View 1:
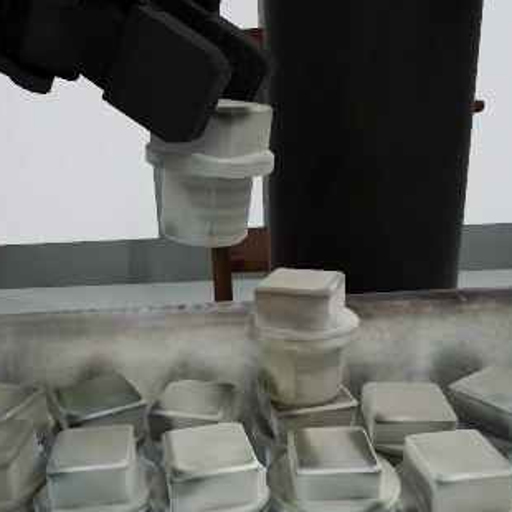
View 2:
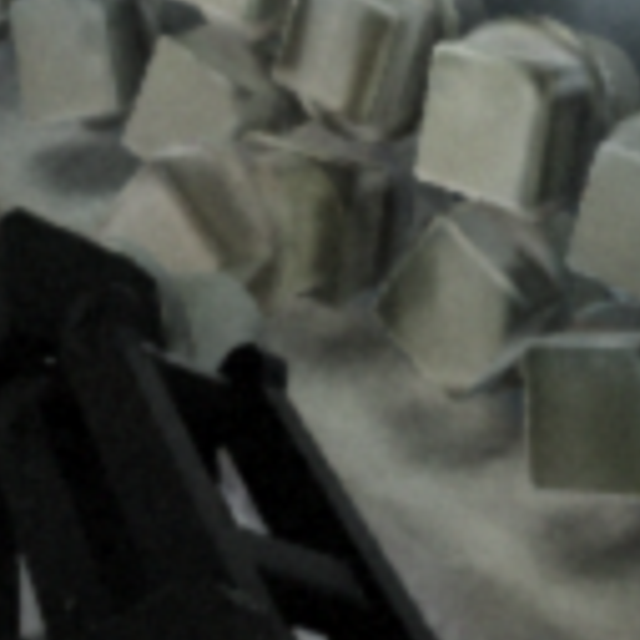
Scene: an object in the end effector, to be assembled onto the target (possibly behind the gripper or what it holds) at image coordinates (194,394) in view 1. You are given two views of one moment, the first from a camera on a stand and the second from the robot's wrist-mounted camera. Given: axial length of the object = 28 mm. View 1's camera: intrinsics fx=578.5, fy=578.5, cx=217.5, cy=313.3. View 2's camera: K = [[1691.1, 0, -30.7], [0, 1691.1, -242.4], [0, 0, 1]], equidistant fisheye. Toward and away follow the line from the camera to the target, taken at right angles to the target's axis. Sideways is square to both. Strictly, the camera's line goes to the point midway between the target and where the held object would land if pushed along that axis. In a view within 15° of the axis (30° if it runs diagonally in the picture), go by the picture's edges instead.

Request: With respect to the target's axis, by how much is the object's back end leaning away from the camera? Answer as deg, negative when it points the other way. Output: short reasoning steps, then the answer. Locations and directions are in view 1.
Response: If it were straight, the object would be seen about 78° from end-on
It's seen about 73° from end-on
Its back end leans 78 - 73 = 5° nearer to the camera, so its leading end points further from the camera
So: -5
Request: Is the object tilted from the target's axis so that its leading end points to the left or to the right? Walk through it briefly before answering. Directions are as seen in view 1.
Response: Leading end at (203, 234)
20 mm back along its center line: (210, 143)
If it were straight, that would be at (197, 142)
The difference has a component of 12.3 px to the right
At about 4.69 px/mm, that's 12.3 / 4.69 = 2.6 mm
Its back end leans asin(2.6 / 20) = 7° that way, so its leading end points to the left
So: Left
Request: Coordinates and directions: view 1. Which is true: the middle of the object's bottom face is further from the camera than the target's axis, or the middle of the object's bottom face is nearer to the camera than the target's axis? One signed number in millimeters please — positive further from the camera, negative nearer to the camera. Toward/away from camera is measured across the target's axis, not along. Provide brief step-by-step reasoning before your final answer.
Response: View 1: leading end at (203, 234), target at (194, 394)
View 2: leading end at (213, 356), target at (444, 311)
Let g be the gap along the axis, d the offset away from view 1's camera, and s the offset to the right in view 1
s ≈ 4.7 mm
In view 1 it looks 35.6 mm out along the axis: 0.89 g + 0.46 d - 0.01 s = 35.6
In view 2 it looks -3.3 mm across the axis (down is positive): 0.76 d - 0.65 s = -3.3
Solving: g = 40.2 mm, d = -0.3 mm
So: -0.3
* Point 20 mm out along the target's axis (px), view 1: (188, 319)
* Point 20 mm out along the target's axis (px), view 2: (352, 342)
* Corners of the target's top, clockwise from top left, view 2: (436, 212), (530, 311), (451, 408), (362, 310)
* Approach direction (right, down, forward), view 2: [0.75, 0.06, 0.66]
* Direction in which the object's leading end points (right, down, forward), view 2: [0.81, 0.19, 0.56]
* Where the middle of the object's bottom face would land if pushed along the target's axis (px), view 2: (416, 294)
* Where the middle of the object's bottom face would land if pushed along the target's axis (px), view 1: (213, 393)
